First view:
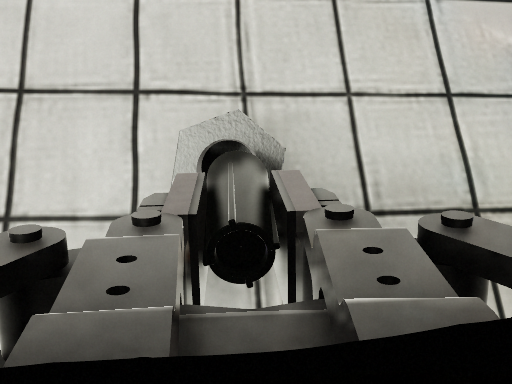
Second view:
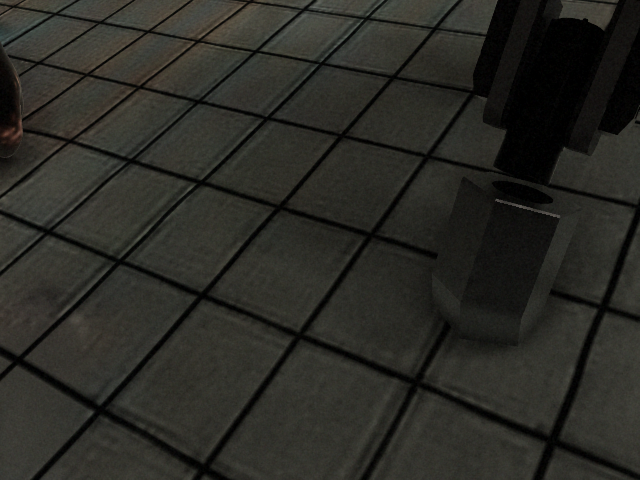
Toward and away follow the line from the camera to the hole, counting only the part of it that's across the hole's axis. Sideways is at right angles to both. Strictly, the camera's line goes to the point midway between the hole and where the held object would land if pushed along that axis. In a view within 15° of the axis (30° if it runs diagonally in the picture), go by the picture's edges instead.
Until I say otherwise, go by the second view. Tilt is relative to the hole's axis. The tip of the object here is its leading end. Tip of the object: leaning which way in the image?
Left

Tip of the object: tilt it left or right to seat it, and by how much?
Right by 3°

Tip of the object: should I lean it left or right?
Right.

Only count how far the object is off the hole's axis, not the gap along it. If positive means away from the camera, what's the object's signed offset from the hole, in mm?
+3 mm

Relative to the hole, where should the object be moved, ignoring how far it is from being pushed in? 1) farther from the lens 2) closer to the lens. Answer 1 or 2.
2

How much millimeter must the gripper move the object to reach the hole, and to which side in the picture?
2 mm to the right

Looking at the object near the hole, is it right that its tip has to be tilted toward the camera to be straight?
No

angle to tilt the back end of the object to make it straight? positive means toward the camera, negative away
+18°

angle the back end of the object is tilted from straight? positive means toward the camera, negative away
-18°
